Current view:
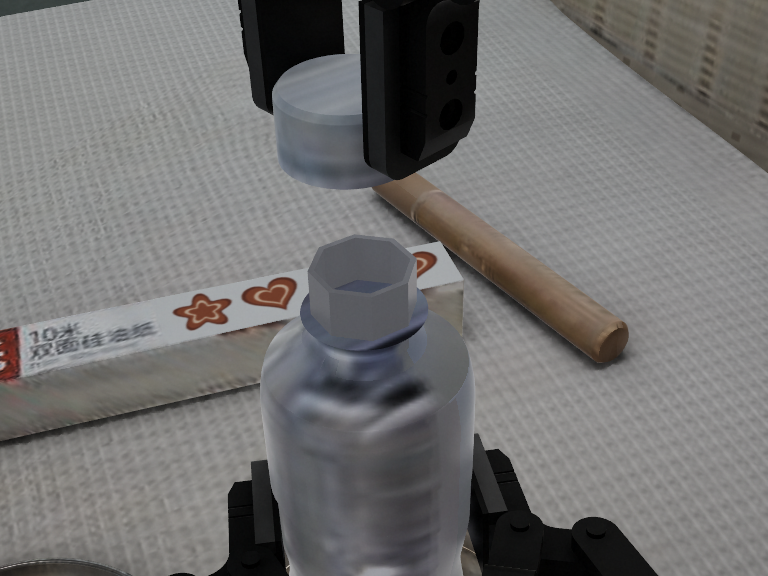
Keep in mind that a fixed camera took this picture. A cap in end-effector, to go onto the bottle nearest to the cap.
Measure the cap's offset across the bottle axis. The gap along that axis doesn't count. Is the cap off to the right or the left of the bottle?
It's off to the left.
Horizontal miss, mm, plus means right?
-2.0 mm
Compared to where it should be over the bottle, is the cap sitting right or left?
left
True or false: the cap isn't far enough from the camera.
True
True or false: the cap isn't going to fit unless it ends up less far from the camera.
False
